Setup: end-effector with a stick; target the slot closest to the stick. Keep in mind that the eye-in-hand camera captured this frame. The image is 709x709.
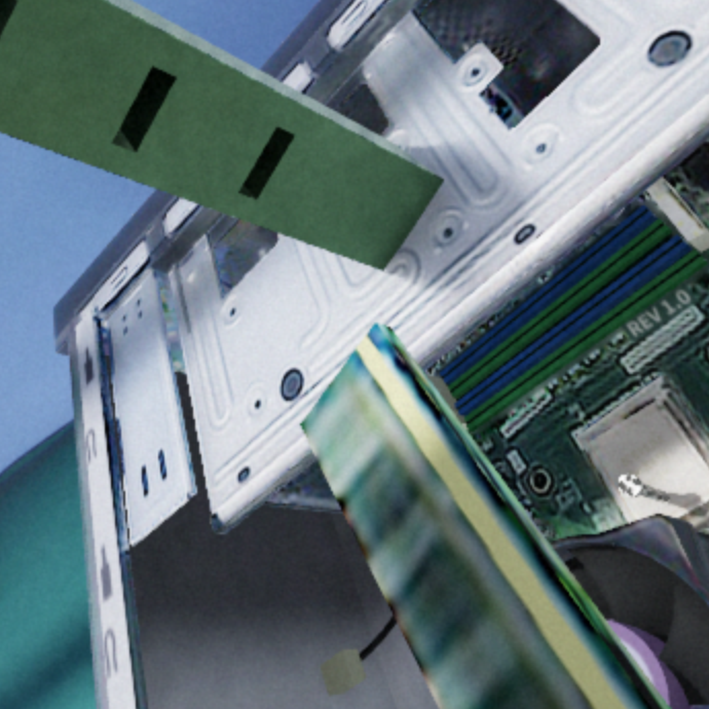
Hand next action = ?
Swing the stick's back end 4° right, pivoting on its leading end. Move the stick 2.0 mm right and 3.9 mm down in the image. Then slide it straight in.

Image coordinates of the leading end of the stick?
(344, 375)

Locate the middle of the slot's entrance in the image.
(144, 110)

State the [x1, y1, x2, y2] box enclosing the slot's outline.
[111, 65, 176, 152]

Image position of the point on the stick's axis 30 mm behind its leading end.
(480, 598)

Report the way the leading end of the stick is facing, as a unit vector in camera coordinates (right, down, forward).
[-0.40, -0.52, 0.76]

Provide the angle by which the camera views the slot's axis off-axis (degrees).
26°

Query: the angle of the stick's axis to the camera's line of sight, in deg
52°

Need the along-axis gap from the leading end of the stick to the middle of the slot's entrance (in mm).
101.1 mm

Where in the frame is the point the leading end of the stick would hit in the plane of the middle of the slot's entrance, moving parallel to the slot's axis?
(133, 96)

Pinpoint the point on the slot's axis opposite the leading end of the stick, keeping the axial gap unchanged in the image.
(357, 391)
